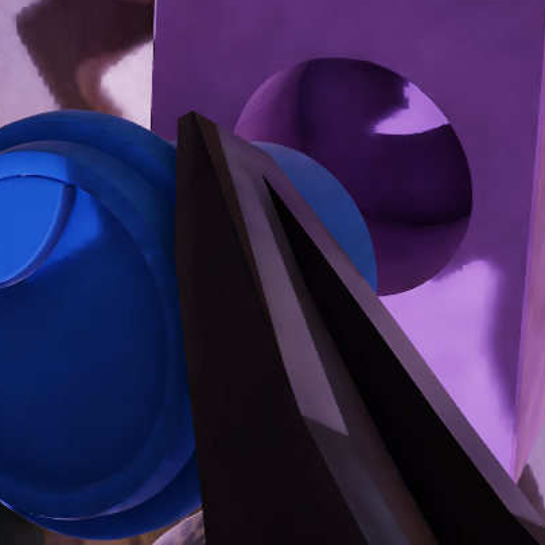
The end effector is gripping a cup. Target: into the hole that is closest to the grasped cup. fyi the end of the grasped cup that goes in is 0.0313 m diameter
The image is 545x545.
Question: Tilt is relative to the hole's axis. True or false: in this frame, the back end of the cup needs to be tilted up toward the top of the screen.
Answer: False
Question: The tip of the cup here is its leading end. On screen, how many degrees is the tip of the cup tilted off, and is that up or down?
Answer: 12°, down
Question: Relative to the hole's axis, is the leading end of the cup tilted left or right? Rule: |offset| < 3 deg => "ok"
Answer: right
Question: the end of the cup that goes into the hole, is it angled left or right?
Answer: right
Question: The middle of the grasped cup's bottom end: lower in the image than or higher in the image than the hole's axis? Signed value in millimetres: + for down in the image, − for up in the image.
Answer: -1.2
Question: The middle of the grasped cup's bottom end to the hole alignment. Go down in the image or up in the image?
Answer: down
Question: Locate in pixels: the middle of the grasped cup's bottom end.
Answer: (270, 261)
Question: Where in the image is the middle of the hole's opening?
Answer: (346, 177)
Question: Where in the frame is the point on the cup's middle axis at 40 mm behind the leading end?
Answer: (65, 322)
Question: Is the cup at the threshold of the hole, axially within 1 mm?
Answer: no
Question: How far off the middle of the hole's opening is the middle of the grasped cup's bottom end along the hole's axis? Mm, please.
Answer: 32.5 mm
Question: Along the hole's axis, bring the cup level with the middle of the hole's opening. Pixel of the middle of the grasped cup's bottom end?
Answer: (358, 170)
